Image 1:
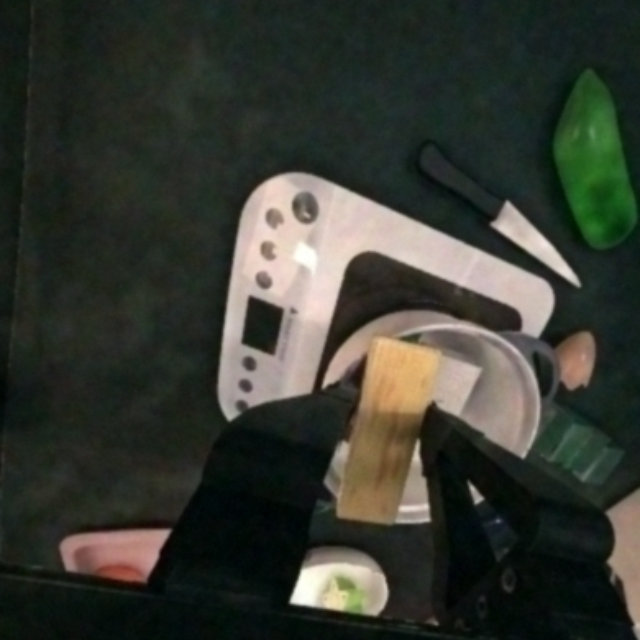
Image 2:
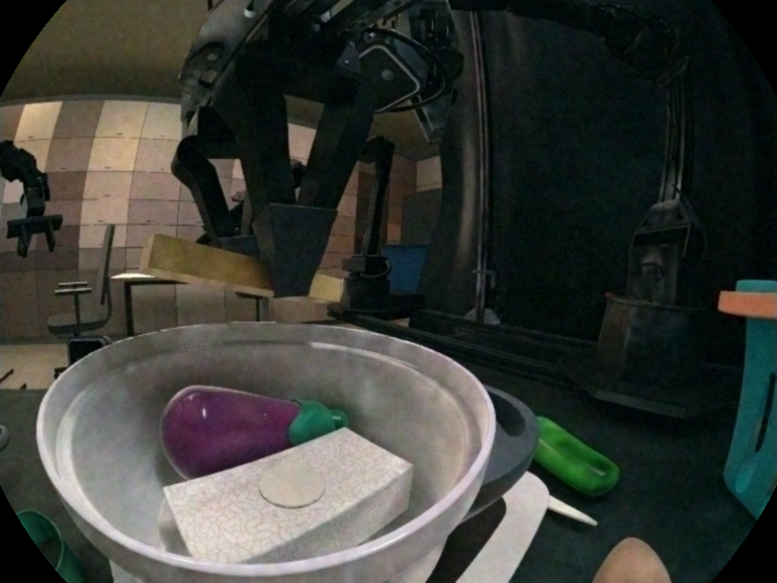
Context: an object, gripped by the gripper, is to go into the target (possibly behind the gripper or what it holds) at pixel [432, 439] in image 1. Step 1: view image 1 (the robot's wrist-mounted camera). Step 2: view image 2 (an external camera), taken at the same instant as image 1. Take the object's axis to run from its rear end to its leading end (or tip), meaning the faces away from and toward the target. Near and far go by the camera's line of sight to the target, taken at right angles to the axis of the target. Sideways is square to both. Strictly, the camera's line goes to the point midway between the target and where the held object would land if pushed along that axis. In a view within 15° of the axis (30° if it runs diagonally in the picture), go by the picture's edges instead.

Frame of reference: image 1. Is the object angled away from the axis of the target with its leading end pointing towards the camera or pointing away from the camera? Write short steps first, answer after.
Leading end at (383, 431)
10 mm back along its center line: (385, 440)
If it were straight, that would be at (387, 445)
The difference has a component of 4.8 px towards the camera
At about 2.11 px/mm, that's 4.8 / 2.11 = 2.3 mm
Its rear end leans asin(2.3 / 10) = 13° that way, so its leading end points away from the camera
=> away

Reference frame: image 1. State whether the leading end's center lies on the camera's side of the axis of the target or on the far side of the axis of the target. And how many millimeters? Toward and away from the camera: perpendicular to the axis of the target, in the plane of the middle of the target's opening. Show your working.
Image 1: leading end at (383, 431), target at (432, 439)
Image 2: leading end at (244, 289), target at (260, 373)
Let g be the gap along the axis, d the offset away from image 1's camera, and s the offset to the right in image 1
s ≈ -19.1 mm
In image 1 it looks -12.2 mm out along the axis: 0.62 g + 0.78 d + 0.07 s = -12.2
In image 2 it looks 29.6 mm out along the axis: 0.93 g - 0.33 d - 0.16 s = 29.6
Solving: g = 18.4 mm, d = -28.6 mm
=> 28.6 mm to the camera's side
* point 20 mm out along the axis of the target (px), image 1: (444, 464)
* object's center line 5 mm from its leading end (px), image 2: (245, 276)
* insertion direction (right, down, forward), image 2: [-0.05, 0.99, 0.10]
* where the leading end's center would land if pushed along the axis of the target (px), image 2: (245, 340)
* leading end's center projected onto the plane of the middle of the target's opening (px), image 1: (376, 410)

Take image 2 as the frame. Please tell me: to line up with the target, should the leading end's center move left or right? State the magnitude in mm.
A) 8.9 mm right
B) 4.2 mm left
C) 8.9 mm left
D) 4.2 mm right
D

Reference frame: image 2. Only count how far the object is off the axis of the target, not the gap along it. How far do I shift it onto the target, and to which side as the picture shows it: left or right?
4.2 mm to the right
